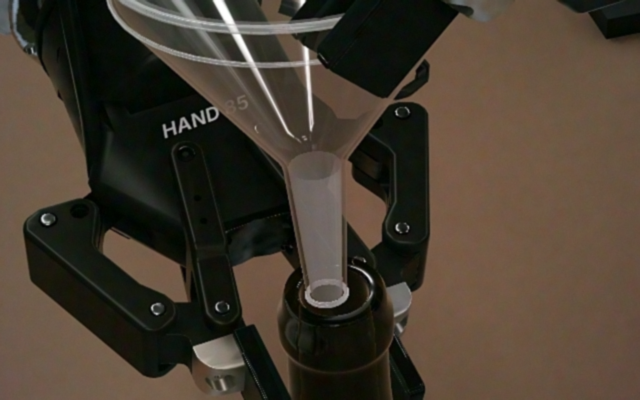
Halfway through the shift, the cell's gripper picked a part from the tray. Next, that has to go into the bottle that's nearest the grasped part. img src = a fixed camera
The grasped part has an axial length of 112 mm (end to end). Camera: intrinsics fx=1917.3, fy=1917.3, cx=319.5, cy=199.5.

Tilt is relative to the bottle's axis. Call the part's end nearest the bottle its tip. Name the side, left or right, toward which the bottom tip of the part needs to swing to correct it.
left
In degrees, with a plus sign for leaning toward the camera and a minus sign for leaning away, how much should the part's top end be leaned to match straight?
+7°
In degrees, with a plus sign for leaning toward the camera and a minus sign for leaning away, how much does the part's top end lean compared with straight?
-7°
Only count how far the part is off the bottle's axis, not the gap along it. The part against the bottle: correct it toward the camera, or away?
away
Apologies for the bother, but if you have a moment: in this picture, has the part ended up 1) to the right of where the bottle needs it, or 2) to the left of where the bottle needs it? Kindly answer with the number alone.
2
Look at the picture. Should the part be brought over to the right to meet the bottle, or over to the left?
right
